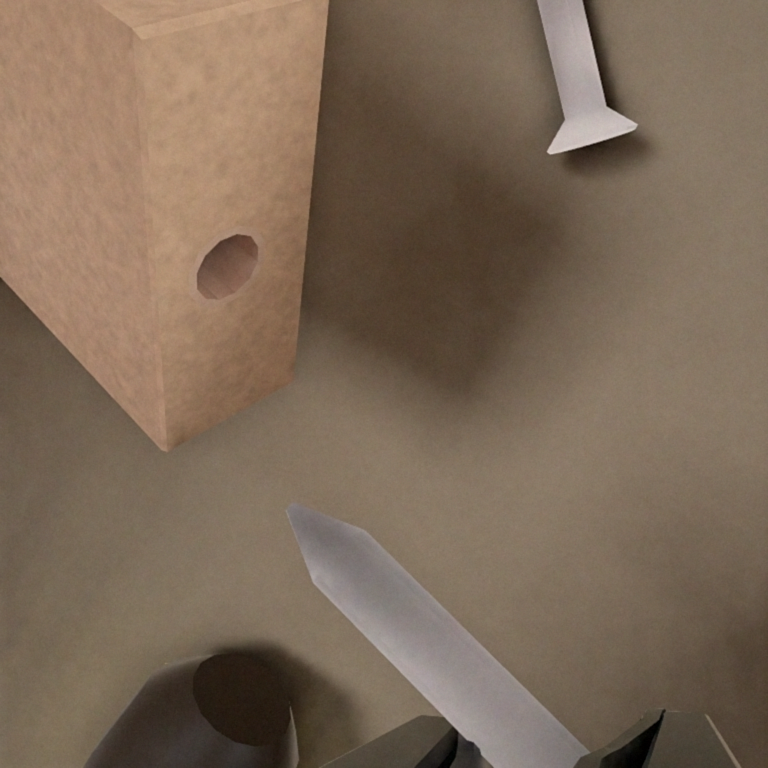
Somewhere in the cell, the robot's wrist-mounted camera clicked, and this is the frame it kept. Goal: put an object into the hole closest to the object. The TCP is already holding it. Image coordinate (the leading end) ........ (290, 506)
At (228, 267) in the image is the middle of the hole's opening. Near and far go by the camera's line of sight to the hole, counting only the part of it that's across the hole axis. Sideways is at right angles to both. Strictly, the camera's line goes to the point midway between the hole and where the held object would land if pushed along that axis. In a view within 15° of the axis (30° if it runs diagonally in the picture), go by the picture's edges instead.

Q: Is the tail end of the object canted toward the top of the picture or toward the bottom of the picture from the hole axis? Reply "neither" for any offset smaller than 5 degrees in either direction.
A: neither
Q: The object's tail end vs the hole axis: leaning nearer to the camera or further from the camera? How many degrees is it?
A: 14 degrees further
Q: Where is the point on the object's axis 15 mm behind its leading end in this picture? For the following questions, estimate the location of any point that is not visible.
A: (474, 691)
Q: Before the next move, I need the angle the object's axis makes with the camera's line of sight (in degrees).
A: 79
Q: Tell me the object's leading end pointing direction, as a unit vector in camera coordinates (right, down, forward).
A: [-0.72, -0.67, 0.21]
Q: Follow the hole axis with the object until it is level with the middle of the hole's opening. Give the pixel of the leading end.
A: (154, 369)
